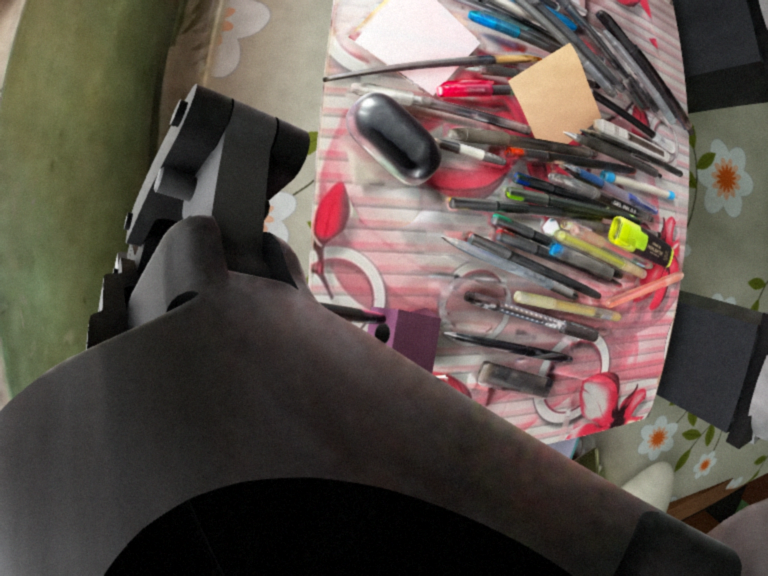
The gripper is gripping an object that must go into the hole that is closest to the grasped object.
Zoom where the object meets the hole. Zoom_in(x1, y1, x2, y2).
zoom_in(330, 280, 430, 380)
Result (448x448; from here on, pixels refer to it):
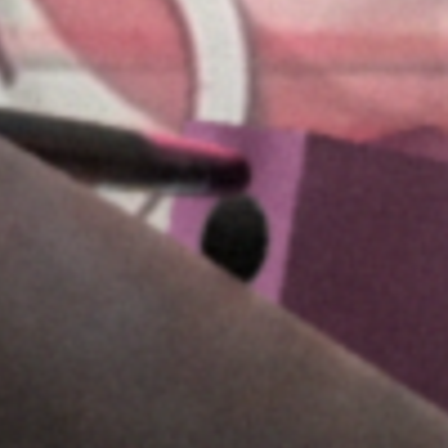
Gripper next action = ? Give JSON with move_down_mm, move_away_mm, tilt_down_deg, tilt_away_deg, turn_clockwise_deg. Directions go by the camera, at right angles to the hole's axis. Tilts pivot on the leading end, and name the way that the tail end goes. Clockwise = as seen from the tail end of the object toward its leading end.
{"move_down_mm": 9.5, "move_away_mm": -0.9, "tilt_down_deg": -2, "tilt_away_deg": 4, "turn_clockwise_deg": 0}
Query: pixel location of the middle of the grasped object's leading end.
(238, 175)
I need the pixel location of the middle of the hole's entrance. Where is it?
(234, 242)
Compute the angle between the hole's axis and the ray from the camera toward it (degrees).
46.0°
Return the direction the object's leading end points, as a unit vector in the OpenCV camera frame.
[0.67, 0.15, 0.73]
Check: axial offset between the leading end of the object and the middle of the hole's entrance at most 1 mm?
yes
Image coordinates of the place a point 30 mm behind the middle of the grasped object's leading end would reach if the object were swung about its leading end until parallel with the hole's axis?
(76, 144)
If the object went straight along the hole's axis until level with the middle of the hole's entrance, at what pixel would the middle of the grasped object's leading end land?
(240, 176)
